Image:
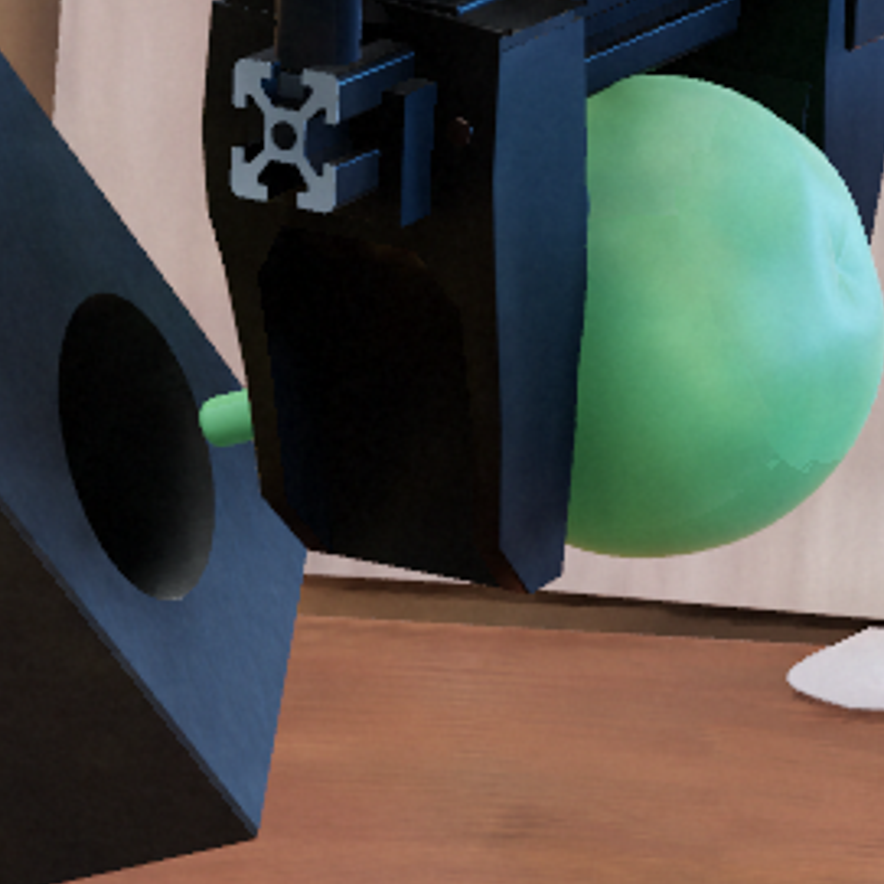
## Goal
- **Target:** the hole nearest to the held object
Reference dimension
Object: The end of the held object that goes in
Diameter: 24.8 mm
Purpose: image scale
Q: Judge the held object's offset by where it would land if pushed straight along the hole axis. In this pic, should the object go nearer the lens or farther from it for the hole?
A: Nearer
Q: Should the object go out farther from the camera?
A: No
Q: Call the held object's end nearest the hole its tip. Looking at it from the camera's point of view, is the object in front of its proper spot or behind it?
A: behind
